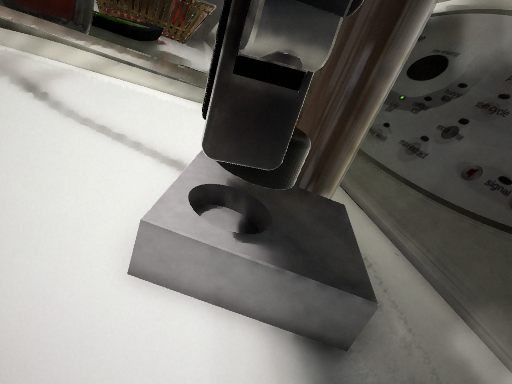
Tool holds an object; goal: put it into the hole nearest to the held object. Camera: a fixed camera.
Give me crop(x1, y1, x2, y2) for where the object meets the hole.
crop(120, 110, 320, 310)
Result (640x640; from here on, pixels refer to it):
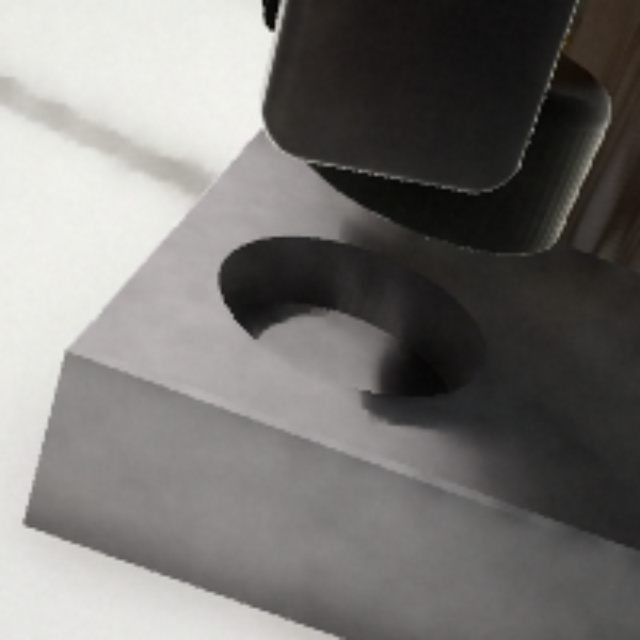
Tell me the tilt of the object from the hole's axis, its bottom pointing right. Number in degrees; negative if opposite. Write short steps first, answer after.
Bottom at (426, 179)
10 mm back along its center line: (464, 90)
If it were straight, that would be at (461, 89)
The difference has a component of 3.1 px right
At about 10.28 px/mm, that's 3.1 / 10.28 = 0.3 mm
Its back end leans asin(0.3 / 10) = 2° that way, so its bottom points left
Final answer: -2
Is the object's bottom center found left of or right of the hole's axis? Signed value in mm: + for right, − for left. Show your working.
Bottom at (426, 179), hole at (356, 308)
Gap along the axis ≈ 16.2 mm
Pushed straight in, it lands at (375, 311)
Its miss has a component of 18.5 px right
Scale that way ≈ 9.33 px/mm
Offset = 18.5 / 9.33 = 2.0 mm
Final answer: 2.0
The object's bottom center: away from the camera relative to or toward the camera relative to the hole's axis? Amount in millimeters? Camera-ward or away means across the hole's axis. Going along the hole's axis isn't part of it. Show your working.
Bottom at (426, 179), hole at (356, 308)
Gap along the axis ≈ 16.2 mm
Pushed straight in, it lands at (375, 311)
Its miss has a component of 4.3 px away from the camera
Scale that way ≈ 4.43 px/mm
Offset = 4.3 / 4.43 = 1.0 mm
Final answer: Away, 1.0 mm
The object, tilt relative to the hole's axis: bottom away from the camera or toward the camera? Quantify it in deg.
Toward, 1 degree
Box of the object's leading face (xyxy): [290, 113, 556, 257]
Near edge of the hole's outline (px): (327, 379)
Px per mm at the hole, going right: 9.4
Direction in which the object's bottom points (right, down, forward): [-0.38, 0.84, 0.40]
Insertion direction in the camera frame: [-0.35, 0.84, 0.41]
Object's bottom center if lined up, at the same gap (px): (407, 175)
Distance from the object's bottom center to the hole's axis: 2.2 mm
